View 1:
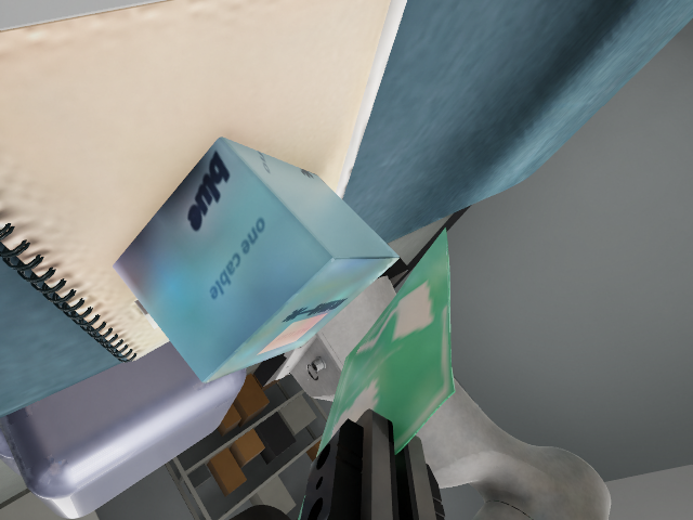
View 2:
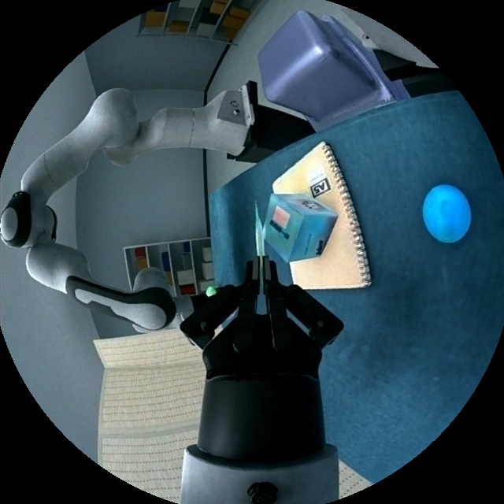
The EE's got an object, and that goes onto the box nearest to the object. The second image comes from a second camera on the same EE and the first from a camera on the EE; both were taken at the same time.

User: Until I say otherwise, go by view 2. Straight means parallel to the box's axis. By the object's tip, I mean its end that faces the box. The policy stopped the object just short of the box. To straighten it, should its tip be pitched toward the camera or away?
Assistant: Its tip should be pitched away from the camera.

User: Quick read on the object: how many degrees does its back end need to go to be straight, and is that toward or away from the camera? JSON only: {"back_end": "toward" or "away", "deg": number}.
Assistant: {"back_end": "toward", "deg": 28}

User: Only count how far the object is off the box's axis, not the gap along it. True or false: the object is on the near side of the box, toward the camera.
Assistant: True

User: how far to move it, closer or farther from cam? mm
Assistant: farther, 4.6 mm

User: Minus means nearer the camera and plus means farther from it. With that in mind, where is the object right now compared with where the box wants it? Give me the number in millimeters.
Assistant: -4.6 mm

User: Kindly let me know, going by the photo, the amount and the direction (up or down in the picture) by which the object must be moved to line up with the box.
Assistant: Up, 16.4 mm

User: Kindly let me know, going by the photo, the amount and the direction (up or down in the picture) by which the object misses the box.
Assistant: Down, 16.4 mm

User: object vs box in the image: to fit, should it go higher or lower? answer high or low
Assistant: high
